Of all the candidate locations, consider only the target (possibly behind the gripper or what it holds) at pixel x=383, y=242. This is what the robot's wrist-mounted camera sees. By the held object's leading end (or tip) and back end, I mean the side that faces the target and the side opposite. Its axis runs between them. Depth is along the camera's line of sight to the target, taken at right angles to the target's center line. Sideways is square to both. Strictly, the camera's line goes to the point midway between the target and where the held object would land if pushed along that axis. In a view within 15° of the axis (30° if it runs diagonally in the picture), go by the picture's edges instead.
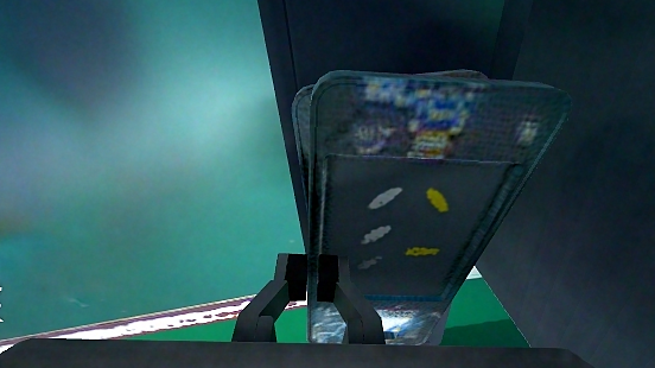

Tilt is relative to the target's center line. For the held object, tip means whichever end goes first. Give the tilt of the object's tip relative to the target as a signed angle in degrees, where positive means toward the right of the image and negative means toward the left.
+2°
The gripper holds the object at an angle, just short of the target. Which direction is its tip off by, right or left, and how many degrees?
Right, 2 degrees
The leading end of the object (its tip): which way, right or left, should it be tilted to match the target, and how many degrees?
Left, 2°
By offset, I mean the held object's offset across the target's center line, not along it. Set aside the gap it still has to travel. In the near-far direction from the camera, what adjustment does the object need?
Move it farther from the camera.
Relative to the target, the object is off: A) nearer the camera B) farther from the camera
A
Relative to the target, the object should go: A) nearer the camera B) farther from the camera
B
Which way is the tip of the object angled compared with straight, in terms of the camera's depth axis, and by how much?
Toward the camera, 5°
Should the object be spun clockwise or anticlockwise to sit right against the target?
anticlockwise
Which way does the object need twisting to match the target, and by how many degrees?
Counterclockwise, 8°
